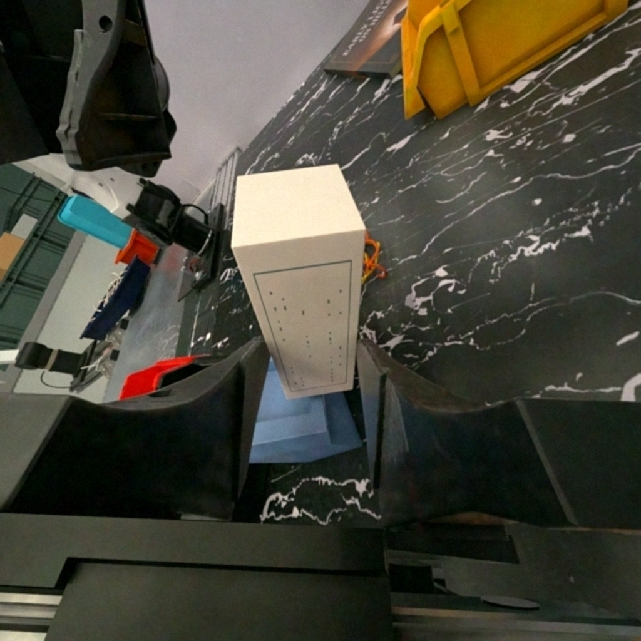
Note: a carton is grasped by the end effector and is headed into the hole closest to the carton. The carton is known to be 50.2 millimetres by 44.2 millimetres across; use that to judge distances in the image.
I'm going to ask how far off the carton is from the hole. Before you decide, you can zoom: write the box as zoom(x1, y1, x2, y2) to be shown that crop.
zoom(150, 90, 500, 440)
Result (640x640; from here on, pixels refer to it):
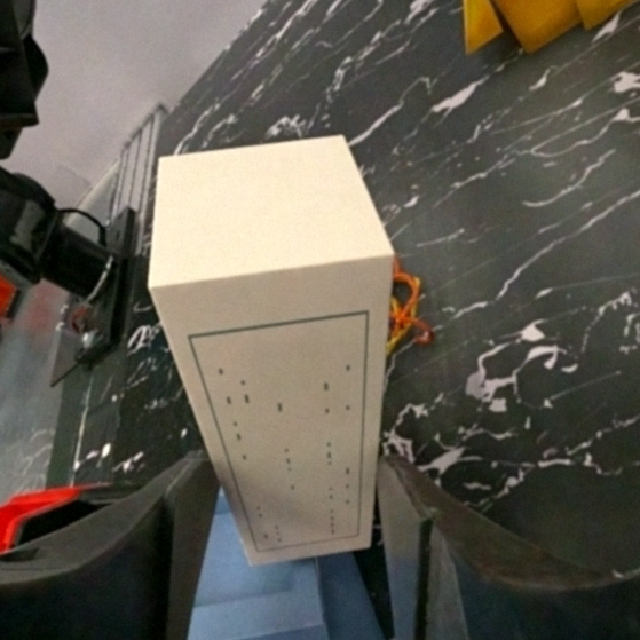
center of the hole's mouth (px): [230, 542]
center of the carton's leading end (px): [301, 497]
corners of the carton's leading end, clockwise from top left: [241, 454], [344, 438], [370, 547], [249, 567]
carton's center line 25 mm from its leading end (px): [296, 461]
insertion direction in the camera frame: [0.13, 0.75, 0.64]
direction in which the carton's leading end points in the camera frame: [0.05, 0.62, 0.78]
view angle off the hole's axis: 40 degrees
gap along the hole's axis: 14.1 mm
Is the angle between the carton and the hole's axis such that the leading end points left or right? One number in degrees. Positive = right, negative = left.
-1
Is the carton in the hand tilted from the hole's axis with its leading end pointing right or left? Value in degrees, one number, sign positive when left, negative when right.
1
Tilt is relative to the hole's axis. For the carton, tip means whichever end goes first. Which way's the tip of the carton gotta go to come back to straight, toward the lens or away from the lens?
Toward
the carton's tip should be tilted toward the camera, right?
yes
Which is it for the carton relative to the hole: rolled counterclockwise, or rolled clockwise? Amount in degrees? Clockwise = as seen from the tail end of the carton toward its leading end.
0 degrees
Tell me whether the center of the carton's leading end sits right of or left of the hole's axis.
right
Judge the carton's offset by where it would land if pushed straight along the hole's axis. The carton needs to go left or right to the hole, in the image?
Left
